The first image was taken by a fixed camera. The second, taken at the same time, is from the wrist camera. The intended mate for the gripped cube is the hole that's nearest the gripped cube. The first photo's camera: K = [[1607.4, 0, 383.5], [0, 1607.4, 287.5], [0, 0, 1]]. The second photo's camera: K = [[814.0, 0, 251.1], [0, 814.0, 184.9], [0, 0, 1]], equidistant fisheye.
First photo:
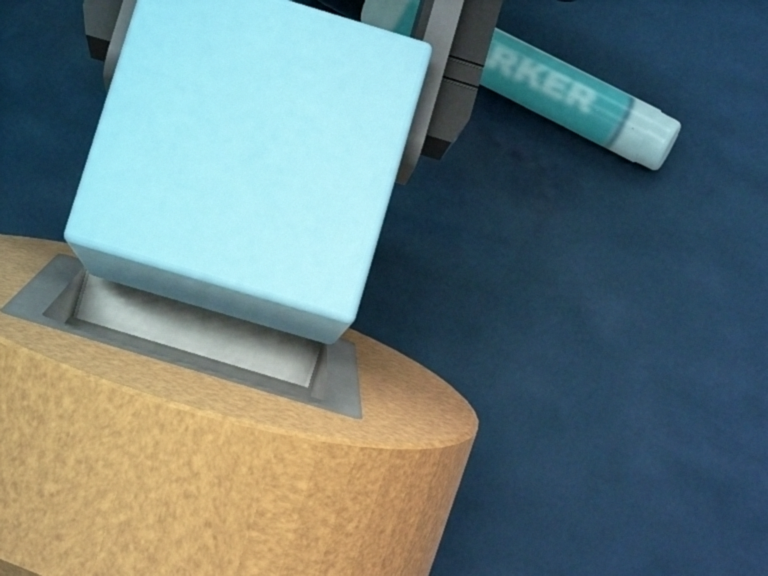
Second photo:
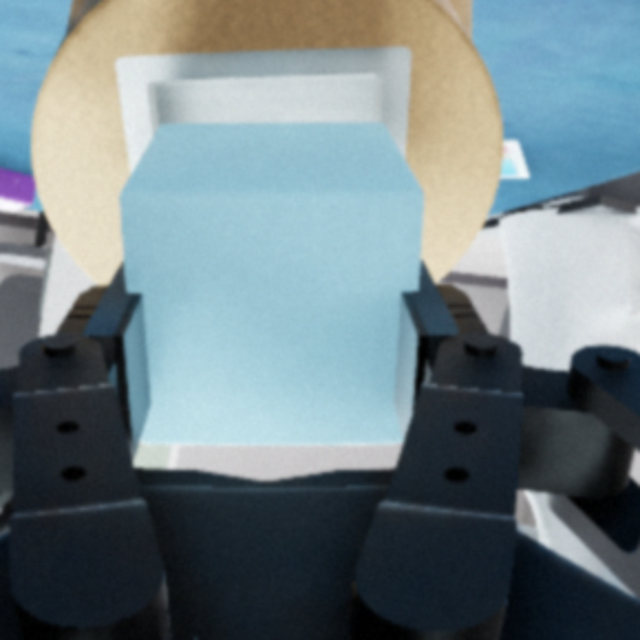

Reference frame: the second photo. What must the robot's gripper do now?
Swing the gripped cube's rear end 17 deg farther from the camera, pivoting on its leading end. Move the gripped cube 0.8 mm left and 8.9 mm closer to the camera. Then guide it straight in.
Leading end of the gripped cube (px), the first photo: [209, 297]
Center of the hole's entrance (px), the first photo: [196, 328]
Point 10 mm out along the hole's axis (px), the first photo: [212, 278]
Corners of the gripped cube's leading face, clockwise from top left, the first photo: [60, 239], [353, 325], [333, 346], [87, 274]
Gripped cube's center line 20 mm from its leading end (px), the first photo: [241, 192]
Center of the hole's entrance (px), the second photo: [267, 176]
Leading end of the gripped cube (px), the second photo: [272, 228]
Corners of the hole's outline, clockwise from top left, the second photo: [146, 81], [382, 73], [373, 258], [169, 264]
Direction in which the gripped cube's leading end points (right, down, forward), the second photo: [0.03, -0.30, 0.95]
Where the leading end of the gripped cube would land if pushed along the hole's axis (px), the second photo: [272, 207]
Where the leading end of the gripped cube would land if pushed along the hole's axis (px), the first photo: [196, 339]
